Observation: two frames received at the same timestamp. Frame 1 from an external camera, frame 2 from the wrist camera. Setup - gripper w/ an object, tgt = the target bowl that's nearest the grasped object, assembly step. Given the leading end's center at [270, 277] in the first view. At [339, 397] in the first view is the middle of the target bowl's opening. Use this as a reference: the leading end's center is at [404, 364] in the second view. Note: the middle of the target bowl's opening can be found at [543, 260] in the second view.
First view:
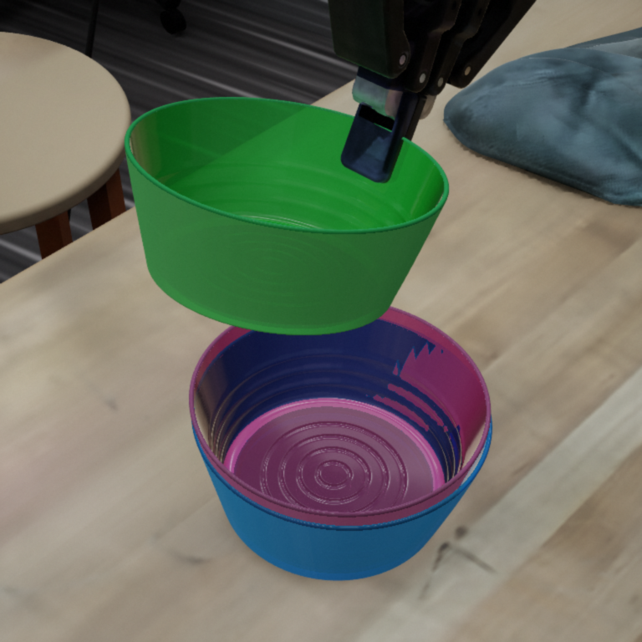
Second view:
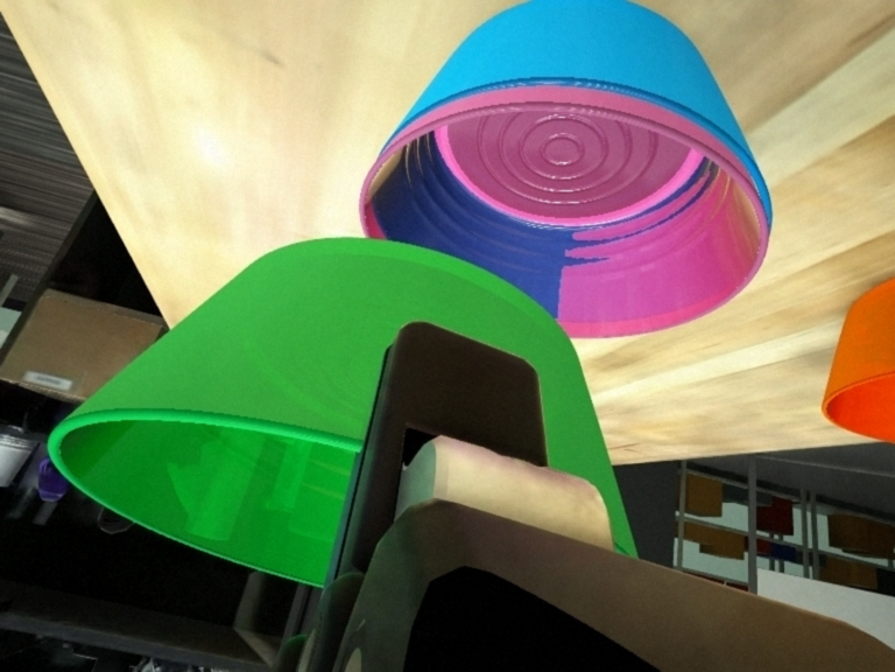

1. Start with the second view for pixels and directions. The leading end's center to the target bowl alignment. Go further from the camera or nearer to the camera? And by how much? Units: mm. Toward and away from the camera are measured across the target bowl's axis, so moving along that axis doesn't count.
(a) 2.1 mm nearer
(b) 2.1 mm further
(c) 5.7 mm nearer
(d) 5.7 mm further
d

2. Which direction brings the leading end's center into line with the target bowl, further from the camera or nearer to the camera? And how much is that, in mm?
5.7 mm further

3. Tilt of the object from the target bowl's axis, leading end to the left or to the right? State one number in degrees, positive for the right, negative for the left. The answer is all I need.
-1.0

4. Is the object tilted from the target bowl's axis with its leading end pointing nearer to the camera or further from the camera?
Further

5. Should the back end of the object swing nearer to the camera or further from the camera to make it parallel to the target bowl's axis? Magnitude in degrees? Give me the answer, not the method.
14.7° further
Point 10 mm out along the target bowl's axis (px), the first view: [341, 379]
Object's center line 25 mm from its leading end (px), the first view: [280, 218]
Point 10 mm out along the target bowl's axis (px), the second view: [538, 287]
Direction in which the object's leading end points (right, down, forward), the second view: [0.17, -0.79, 0.59]
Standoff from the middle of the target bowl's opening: 44.8 mm
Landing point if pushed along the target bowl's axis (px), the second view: [438, 229]
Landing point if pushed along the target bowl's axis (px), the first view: [267, 361]
